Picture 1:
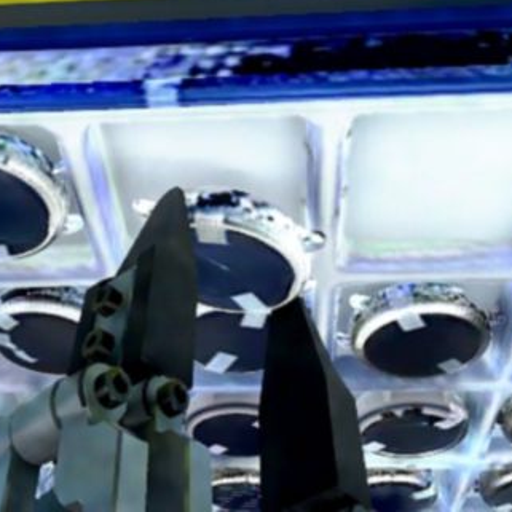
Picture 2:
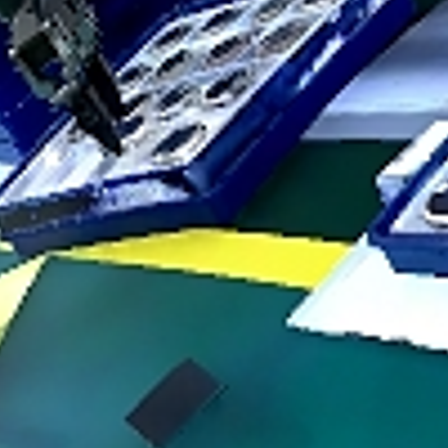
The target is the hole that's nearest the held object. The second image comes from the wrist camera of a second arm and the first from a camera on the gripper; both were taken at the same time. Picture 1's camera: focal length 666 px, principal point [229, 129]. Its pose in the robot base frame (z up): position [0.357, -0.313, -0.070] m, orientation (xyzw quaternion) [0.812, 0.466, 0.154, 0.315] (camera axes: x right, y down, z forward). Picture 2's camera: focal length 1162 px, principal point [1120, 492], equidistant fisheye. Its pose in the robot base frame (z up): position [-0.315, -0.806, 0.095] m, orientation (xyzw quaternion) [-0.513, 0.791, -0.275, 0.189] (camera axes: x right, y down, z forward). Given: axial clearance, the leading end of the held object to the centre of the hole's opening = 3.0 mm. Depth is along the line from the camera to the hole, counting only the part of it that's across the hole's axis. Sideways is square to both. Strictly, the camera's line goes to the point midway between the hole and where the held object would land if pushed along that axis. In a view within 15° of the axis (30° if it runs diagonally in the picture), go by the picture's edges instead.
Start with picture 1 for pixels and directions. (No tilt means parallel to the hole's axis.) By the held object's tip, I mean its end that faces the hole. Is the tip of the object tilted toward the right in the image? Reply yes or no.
yes

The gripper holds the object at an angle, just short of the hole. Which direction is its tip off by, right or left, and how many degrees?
Right, 8 degrees

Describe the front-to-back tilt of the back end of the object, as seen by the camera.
Leaning away from the camera

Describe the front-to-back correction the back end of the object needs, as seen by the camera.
Leaning toward the camera

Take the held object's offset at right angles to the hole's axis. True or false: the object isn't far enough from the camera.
False

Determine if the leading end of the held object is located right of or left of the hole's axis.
right

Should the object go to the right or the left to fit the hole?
It should go to the left.
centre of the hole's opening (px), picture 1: [206, 203]
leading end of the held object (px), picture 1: [230, 233]
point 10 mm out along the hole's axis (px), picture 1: [203, 232]
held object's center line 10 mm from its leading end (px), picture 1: [222, 264]
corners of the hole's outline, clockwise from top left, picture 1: [75, 121], [318, 115], [314, 270], [119, 272]
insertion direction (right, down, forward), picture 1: [0.04, -0.66, 0.75]
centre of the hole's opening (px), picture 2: [127, 153]
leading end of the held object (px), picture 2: [128, 143]
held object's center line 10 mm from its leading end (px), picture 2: [123, 131]
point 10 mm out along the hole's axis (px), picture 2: [121, 142]
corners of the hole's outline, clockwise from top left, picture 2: [127, 133], [174, 122], [126, 175], [81, 184]
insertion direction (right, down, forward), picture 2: [0.02, 0.63, 0.78]
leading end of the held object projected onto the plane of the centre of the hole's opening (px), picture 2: [129, 146]
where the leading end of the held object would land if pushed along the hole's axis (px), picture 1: [230, 225]

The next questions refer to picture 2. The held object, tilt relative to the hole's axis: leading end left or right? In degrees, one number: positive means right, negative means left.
-8

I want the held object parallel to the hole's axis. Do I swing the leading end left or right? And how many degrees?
right, 8°
